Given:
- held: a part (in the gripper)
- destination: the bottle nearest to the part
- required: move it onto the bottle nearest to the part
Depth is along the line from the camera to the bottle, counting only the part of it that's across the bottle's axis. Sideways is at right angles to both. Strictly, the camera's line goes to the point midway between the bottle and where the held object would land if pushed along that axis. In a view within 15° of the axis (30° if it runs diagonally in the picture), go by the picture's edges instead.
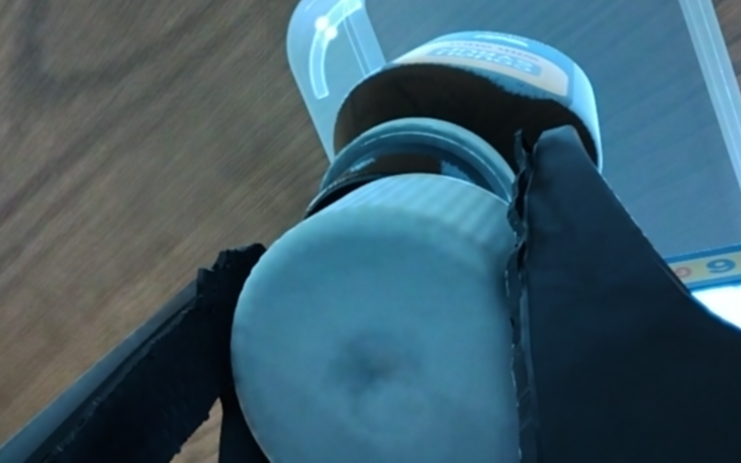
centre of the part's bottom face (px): [426, 313]
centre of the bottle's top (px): [388, 275]
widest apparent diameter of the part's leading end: 290 px
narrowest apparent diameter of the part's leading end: 258 px
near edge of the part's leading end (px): [493, 193]
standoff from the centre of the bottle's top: 6.9 mm
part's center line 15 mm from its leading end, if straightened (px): [386, 403]
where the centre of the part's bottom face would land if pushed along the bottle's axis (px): [439, 283]
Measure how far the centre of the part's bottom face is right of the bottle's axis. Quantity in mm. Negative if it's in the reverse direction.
5.8
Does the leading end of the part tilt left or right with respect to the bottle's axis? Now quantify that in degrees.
right, 5°
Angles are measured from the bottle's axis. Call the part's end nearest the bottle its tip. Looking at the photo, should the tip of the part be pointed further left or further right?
It should be pointed further left.
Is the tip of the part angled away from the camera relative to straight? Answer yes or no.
yes
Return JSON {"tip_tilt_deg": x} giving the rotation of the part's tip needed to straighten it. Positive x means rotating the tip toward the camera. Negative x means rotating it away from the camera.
{"tip_tilt_deg": 6}
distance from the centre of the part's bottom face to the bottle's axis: 6.3 mm
